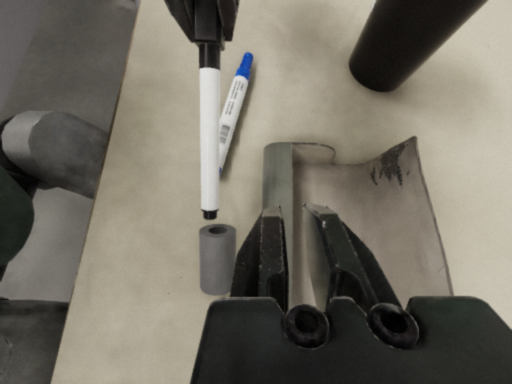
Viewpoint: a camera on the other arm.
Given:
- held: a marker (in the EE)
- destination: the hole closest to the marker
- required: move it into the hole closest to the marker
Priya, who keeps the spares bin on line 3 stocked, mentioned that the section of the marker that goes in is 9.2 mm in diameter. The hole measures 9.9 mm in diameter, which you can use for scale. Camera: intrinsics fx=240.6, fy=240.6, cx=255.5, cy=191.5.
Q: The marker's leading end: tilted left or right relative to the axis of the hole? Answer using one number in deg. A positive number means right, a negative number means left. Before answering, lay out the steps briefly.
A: Leading end at (210, 217)
50 mm back along its center line: (210, 119)
If it were straight, that would be at (209, 119)
The difference has a component of 0.4 px right
At about 2.12 px/mm, that's 0.4 / 2.12 = 0.2 mm
Its tail end leans asin(0.2 / 50) = 0° that way
Answer: 0

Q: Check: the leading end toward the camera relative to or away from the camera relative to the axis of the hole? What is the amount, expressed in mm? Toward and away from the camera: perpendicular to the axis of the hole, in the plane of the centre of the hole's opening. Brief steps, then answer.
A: Leading end at (210, 217), hole at (217, 230)
Gap along the axis ≈ 5.9 mm
Pushed straight in, it lands at (210, 228)
Its miss has a component of 2.2 px away from the camera
Scale that way ≈ 0.71 px/mm
Offset = 2.2 / 0.71 = 3.1 mm
Answer: Away, 3.1 mm

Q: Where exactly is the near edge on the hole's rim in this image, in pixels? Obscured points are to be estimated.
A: (218, 233)

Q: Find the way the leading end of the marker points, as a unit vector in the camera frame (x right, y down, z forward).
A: [-0.04, 0.97, 0.23]

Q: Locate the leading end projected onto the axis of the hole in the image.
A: (217, 219)
